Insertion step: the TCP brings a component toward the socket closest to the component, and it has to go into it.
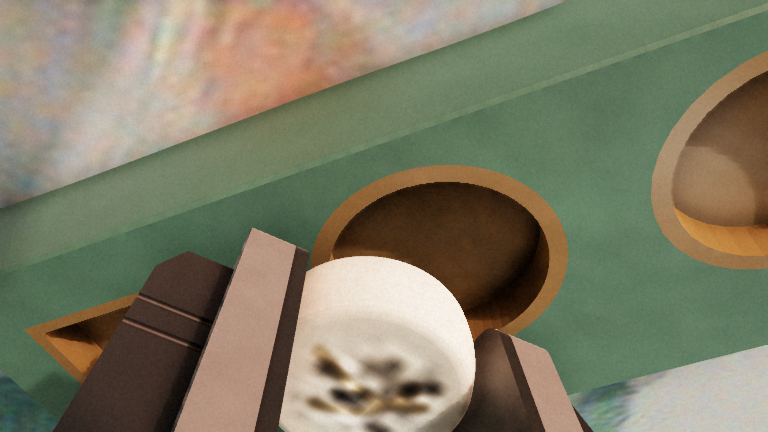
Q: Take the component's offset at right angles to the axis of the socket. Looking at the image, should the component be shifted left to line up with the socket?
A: No

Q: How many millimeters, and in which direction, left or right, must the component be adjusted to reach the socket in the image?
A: 9.3 mm, right

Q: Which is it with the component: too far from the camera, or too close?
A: Too far from the camera, 0.7 mm.

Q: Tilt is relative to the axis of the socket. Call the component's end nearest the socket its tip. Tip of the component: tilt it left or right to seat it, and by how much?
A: Left by 3°

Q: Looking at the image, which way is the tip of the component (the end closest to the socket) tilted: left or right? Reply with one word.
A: right

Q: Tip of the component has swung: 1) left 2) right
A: 2

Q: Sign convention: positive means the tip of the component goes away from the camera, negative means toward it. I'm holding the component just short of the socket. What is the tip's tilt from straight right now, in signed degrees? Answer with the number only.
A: 7
